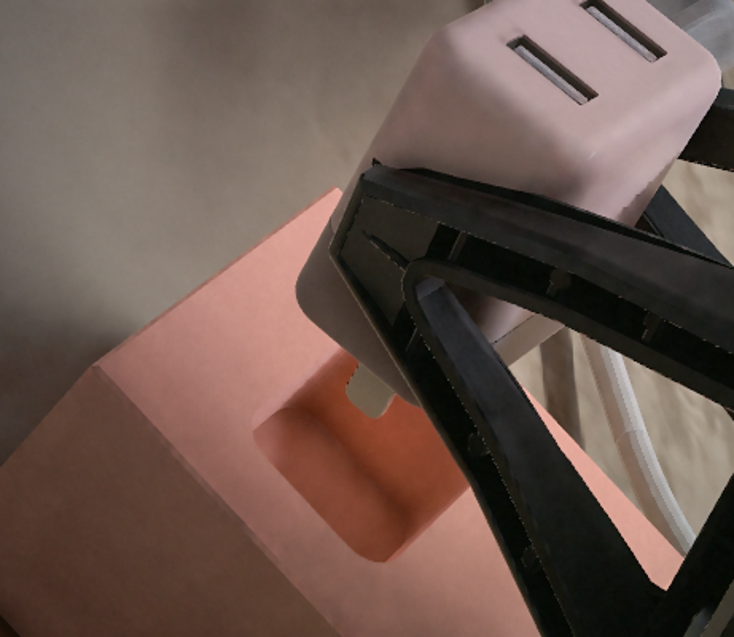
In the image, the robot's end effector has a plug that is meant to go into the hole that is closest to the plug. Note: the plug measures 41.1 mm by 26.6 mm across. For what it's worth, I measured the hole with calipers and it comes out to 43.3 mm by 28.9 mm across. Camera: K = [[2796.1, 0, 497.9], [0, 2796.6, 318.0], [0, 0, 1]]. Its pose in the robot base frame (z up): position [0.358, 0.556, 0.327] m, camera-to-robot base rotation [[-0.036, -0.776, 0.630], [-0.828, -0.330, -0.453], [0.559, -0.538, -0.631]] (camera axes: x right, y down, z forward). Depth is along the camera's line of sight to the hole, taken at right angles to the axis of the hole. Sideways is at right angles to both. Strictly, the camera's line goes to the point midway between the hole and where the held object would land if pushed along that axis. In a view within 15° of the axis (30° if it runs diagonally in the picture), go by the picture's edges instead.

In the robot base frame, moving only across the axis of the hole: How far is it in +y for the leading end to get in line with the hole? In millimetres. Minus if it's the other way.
-14.8

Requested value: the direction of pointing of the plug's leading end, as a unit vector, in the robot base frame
[-0.15, -0.14, -0.98]

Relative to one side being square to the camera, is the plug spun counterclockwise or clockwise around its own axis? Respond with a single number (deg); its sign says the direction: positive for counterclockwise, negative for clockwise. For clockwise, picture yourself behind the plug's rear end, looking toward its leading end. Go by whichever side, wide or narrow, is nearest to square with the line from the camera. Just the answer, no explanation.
-16

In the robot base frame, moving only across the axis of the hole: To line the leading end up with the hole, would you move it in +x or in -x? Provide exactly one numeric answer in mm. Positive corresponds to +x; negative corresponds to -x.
+13.8

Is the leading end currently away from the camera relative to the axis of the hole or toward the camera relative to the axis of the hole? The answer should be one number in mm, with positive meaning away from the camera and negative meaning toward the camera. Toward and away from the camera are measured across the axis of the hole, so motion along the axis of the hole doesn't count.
-19.8

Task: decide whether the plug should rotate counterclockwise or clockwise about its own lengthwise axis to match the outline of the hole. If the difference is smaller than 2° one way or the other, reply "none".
Counterclockwise

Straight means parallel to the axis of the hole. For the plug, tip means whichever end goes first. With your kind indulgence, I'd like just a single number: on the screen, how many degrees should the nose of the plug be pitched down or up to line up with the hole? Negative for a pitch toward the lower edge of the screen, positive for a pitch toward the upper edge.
+12°

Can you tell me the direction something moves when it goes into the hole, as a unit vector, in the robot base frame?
[0.00, 0.00, -1.00]

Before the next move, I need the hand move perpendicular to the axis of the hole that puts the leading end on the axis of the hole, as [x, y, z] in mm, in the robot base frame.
[13.8, -14.8, 0.0]

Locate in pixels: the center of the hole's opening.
[384, 431]

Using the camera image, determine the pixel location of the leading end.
[386, 390]

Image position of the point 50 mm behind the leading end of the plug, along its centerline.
[546, 118]

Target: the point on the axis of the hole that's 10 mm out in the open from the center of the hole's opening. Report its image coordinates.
[421, 396]

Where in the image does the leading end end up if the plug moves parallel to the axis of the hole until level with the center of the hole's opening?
[296, 477]

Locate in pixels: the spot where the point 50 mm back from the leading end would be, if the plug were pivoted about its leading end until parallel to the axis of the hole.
[601, 179]

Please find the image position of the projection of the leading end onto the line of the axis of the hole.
[474, 345]
